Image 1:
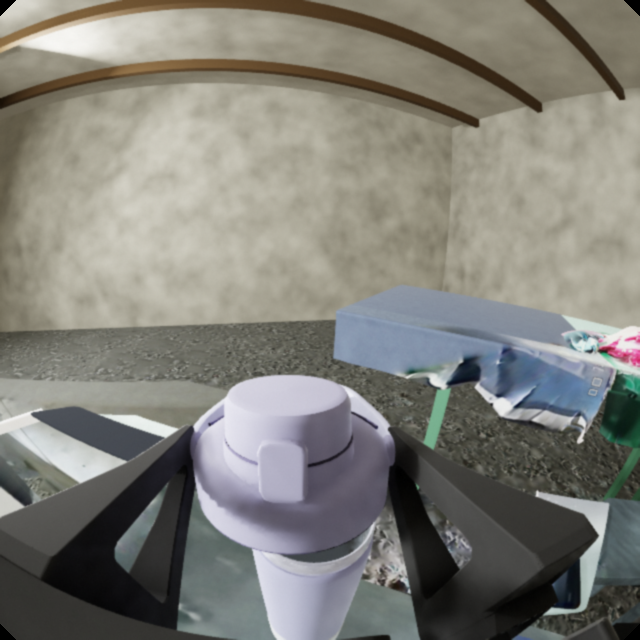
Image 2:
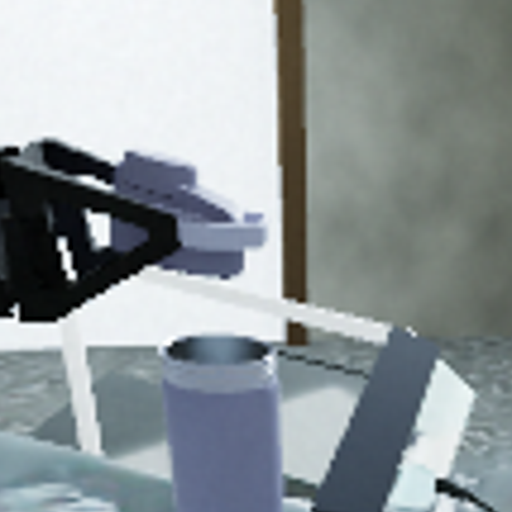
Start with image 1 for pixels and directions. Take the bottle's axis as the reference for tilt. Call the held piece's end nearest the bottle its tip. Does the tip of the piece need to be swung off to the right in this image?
No.
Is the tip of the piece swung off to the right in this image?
Yes.
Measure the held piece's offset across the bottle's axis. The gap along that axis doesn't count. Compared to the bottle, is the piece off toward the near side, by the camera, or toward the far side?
Toward the near side, 19.4 mm.
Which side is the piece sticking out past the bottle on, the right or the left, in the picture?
left
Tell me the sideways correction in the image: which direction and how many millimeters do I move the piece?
Right, 9.4 mm
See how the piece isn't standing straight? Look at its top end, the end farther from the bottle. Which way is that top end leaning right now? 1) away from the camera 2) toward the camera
1
